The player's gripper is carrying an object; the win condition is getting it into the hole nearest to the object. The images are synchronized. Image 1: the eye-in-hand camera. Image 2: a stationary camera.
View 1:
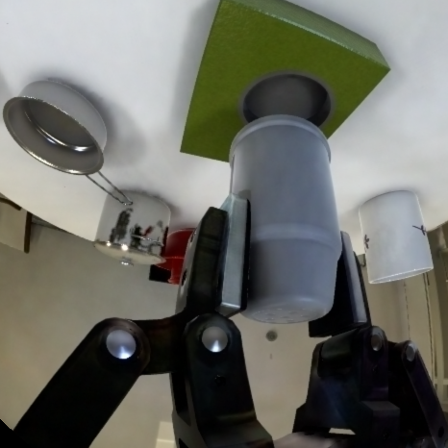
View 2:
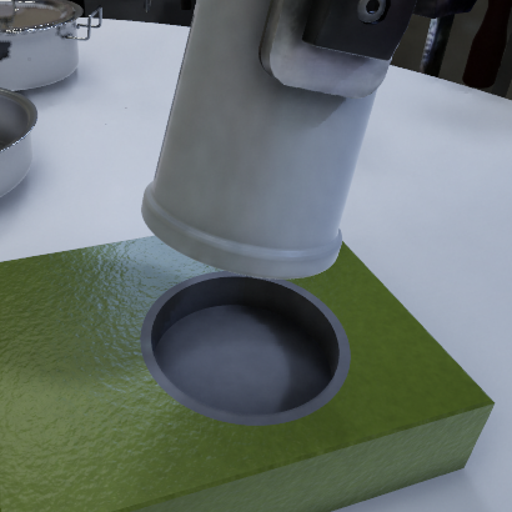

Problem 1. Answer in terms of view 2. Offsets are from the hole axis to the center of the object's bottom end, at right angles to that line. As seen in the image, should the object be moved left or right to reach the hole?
Right
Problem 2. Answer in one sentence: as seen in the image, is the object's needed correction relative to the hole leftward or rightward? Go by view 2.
Its needed correction is rightward.
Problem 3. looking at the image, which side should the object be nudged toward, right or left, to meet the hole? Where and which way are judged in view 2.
right
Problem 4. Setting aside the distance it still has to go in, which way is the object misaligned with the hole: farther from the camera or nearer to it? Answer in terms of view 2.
Farther
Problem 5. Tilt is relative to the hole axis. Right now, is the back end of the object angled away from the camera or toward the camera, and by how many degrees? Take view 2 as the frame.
Away from the camera, 11 degrees
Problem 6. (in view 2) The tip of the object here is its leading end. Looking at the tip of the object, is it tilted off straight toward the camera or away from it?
Toward
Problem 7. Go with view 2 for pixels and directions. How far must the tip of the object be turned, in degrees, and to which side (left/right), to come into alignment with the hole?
9 degrees, right
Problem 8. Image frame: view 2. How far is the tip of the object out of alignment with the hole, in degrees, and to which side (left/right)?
9 degrees, left
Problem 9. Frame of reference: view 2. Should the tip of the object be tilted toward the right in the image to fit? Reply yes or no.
yes
